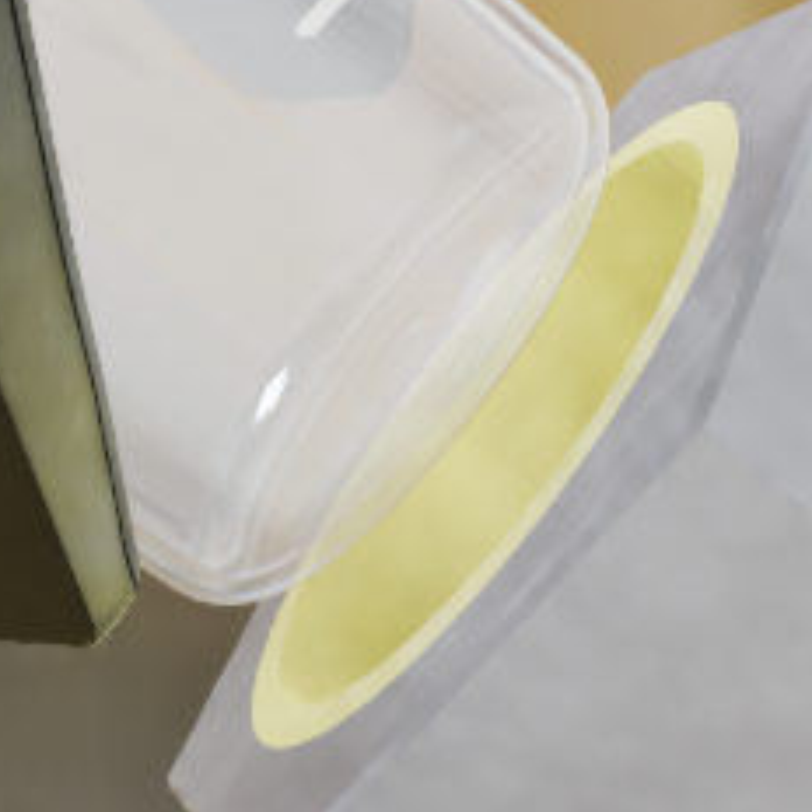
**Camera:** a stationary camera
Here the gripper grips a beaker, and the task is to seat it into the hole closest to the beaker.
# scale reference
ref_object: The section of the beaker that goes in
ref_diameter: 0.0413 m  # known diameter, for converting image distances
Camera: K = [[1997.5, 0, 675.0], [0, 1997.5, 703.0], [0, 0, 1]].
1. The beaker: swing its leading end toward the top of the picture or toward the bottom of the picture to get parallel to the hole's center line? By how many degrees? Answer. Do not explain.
Up, 1 degree
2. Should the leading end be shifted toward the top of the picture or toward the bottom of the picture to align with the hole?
Down
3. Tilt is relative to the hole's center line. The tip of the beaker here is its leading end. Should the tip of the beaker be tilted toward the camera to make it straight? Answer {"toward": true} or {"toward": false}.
{"toward": true}
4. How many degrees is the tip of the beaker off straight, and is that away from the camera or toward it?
3°, away from the camera
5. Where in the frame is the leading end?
x=424, y=363
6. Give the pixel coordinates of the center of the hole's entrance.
x=479, y=418
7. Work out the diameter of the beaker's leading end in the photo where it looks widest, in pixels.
615 px
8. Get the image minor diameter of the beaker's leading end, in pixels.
151 px
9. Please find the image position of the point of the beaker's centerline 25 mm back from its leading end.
x=86, y=101
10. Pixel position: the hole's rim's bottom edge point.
x=281, y=690
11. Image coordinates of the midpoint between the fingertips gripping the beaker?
x=197, y=314
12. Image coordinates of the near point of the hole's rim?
x=553, y=474
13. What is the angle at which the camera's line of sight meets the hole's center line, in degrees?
77 degrees
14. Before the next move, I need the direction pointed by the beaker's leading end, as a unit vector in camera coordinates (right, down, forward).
[0.73, 0.54, 0.43]
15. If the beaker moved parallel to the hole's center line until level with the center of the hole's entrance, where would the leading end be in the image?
x=486, y=410
